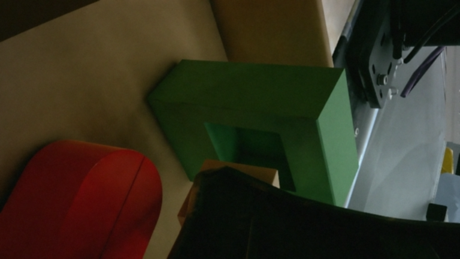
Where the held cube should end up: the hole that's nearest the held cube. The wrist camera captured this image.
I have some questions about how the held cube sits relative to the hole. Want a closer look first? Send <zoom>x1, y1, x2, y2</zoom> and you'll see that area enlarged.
<zoom>190, 69, 380, 259</zoom>
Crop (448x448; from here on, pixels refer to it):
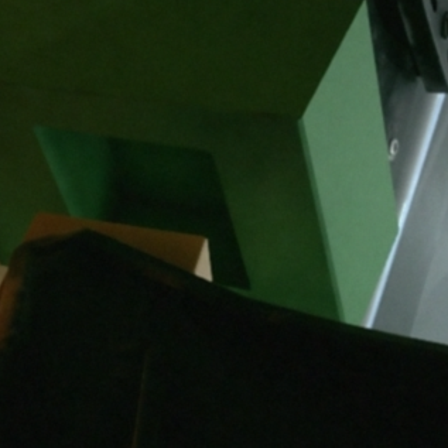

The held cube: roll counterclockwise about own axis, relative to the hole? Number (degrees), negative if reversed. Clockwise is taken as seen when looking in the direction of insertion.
-8

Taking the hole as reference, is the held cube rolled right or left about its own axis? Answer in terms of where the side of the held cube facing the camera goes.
right

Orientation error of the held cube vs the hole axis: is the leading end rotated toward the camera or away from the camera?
away

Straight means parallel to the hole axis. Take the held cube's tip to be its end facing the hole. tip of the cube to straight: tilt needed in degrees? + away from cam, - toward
-6°

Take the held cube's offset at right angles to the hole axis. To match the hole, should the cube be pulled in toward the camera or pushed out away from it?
Pulled in

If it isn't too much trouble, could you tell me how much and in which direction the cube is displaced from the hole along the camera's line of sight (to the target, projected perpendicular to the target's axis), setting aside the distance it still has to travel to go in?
2.5 mm away from the camera

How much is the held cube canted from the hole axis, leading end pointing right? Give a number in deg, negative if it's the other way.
-7

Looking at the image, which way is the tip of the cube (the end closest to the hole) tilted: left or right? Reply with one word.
left

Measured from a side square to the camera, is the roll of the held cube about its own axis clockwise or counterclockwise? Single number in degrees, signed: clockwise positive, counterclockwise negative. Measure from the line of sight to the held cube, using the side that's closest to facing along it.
-21

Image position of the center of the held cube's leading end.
(131,279)

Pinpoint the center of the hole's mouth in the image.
(142,209)

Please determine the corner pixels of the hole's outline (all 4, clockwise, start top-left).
(31,125), (211,151), (252,291), (87,255)

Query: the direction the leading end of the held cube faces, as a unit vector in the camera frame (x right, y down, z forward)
[0.32, -0.67, 0.67]

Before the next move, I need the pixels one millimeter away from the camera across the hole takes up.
3.0

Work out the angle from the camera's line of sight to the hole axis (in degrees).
56°

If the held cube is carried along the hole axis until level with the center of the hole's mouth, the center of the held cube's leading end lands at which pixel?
(161,228)
